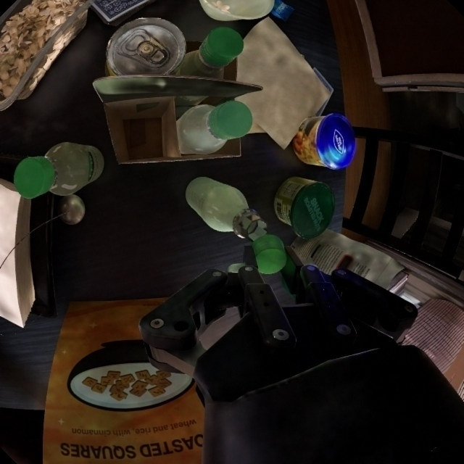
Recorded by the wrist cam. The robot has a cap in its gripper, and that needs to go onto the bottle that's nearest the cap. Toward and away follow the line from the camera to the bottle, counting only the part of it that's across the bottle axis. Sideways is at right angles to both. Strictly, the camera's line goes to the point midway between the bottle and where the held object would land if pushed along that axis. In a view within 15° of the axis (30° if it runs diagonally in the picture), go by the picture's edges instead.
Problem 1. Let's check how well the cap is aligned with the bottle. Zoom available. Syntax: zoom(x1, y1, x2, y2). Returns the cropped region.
zoom(220, 210, 320, 310)
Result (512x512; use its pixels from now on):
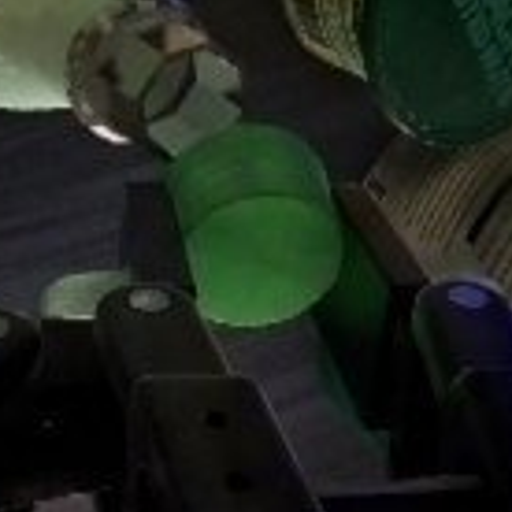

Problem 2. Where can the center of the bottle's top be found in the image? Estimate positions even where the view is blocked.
x=194, y=105

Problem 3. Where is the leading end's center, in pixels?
x=240, y=188

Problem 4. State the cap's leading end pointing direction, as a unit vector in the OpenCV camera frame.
[-0.03, -0.53, 0.85]

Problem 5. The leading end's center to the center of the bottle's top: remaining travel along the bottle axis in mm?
5.3 mm

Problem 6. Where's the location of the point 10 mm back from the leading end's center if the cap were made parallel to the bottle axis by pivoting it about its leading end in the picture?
x=275, y=215

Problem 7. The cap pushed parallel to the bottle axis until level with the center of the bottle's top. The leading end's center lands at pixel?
x=222, y=175

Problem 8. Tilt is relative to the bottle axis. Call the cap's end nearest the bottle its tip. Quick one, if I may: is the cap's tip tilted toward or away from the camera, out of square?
Away

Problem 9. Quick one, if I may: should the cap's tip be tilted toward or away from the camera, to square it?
Toward

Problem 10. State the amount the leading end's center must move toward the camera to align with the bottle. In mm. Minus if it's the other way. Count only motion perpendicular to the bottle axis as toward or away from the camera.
12.5

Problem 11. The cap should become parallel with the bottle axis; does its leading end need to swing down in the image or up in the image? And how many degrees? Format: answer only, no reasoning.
down, 21°

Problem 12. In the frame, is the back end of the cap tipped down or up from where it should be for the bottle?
down
